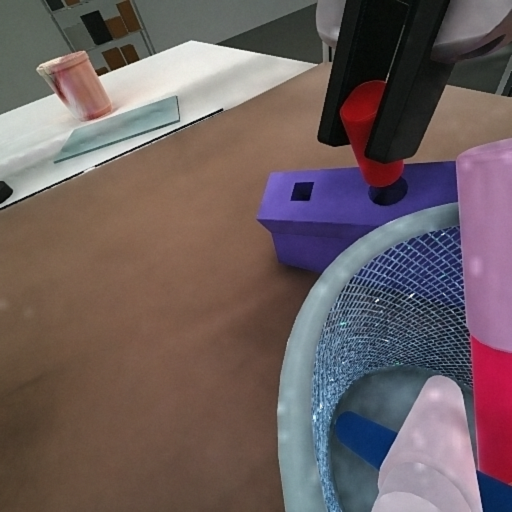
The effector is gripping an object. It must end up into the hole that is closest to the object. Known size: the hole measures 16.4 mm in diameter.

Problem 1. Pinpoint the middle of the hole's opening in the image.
(387, 189)
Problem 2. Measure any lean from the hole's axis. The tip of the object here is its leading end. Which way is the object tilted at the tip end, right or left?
Right
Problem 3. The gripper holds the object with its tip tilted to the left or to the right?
The tip is tilted to the right.
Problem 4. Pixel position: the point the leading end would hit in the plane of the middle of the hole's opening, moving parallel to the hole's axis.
(386, 193)
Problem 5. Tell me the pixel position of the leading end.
(383, 172)
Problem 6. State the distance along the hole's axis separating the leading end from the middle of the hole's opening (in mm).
16.5 mm
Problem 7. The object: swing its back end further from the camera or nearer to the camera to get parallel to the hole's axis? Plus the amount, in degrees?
Further, 3 degrees
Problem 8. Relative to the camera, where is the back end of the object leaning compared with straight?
Toward the camera
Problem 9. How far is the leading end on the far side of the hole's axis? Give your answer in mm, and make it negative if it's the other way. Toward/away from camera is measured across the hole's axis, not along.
-1.6
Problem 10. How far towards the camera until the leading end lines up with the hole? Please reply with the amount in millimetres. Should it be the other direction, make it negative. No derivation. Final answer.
-1.6
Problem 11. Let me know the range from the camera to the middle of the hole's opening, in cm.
14.0 cm
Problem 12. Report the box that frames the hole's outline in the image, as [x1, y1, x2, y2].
[368, 174, 407, 205]
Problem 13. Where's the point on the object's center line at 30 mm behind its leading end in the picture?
(370, 122)
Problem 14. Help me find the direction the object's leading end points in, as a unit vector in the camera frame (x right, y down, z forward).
[0.52, 0.28, 0.81]
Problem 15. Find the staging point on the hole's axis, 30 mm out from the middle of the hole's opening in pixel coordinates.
(380, 147)
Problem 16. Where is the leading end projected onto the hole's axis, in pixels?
(383, 168)
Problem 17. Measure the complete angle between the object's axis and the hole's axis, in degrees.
3 degrees
